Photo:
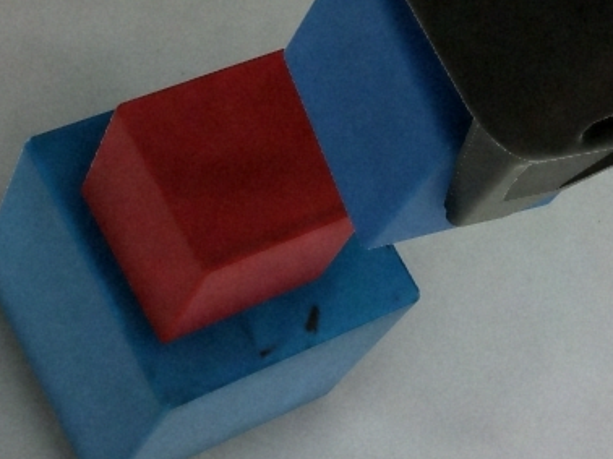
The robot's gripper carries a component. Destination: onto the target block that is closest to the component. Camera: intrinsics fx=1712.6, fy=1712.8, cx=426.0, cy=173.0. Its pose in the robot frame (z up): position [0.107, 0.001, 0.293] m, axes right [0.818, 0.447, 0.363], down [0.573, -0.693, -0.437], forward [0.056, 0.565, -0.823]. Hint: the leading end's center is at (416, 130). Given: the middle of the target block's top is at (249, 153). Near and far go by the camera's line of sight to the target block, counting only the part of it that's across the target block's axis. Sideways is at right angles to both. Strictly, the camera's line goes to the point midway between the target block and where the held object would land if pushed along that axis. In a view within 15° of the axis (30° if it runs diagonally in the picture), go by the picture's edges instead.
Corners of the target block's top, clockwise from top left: (113, 102), (288, 44), (379, 203), (205, 273)
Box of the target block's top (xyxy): [113, 44, 379, 273]
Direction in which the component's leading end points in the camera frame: [-0.37, 0.43, 0.82]
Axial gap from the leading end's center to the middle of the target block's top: 30 mm
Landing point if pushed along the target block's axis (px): (342, 224)

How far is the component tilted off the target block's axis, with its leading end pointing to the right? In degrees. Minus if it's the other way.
0

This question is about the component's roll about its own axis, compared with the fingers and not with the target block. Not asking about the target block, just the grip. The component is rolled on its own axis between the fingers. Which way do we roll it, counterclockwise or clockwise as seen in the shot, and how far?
Counterclockwise, 6°

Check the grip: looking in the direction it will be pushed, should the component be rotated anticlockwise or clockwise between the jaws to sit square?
It should be rotated anticlockwise between the jaws.

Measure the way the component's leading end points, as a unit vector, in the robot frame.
[-0.01, 0.00, -1.00]

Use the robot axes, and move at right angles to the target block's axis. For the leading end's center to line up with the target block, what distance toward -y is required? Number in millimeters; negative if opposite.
-1

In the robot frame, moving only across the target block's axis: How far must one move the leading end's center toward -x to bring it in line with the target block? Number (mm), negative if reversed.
+17

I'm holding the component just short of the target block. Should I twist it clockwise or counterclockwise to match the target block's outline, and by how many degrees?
Counterclockwise, 8 degrees.

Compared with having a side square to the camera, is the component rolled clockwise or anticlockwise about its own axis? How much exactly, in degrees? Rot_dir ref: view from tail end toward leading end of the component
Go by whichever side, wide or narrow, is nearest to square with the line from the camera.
33 degrees clockwise

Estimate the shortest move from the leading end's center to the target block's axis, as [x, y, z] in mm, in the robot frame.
[-17.2, 0.8, 0.0]
